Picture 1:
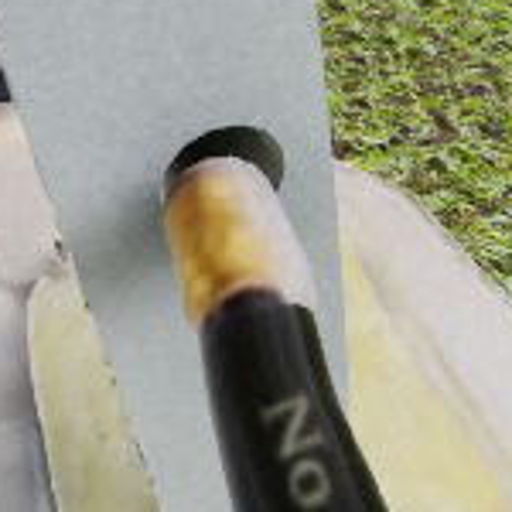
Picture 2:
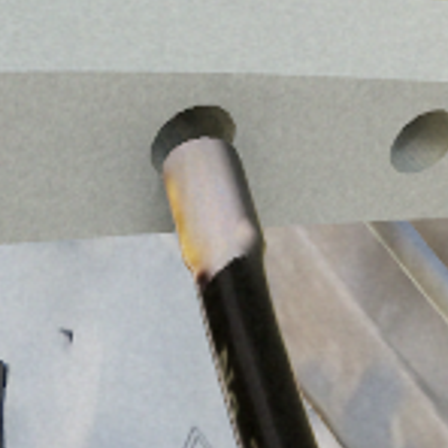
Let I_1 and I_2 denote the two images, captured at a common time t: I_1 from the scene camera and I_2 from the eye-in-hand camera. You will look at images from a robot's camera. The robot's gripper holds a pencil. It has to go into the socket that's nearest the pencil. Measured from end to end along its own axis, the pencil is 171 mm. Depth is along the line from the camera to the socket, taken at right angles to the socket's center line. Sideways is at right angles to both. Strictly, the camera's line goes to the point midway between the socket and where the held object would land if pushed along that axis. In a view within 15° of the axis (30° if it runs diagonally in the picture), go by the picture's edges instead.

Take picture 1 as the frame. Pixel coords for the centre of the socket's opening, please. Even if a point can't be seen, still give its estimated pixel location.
(223, 182)
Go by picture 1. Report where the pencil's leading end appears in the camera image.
(216, 206)
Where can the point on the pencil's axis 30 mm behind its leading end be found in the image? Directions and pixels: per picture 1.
(295, 394)
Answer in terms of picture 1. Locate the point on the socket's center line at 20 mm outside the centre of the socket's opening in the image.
(302, 308)
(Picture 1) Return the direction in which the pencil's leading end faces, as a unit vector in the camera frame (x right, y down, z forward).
[-0.08, -0.42, 0.91]
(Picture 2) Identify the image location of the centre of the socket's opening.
(193, 143)
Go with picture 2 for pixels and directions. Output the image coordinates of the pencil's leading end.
(199, 162)
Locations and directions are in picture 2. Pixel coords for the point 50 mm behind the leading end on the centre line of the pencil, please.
(288, 439)
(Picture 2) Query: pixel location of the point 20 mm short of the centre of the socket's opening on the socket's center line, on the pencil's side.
(252, 227)
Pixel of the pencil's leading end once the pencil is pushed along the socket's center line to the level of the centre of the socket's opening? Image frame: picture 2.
(193, 153)
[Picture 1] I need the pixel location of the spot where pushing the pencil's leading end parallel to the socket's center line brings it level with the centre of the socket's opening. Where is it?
(208, 192)
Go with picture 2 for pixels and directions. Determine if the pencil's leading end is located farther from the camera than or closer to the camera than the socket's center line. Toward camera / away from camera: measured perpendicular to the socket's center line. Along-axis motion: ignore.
farther
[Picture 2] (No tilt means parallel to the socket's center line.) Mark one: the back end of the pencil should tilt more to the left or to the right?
right
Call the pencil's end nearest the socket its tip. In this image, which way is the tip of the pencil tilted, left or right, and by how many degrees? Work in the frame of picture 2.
Right, 12 degrees
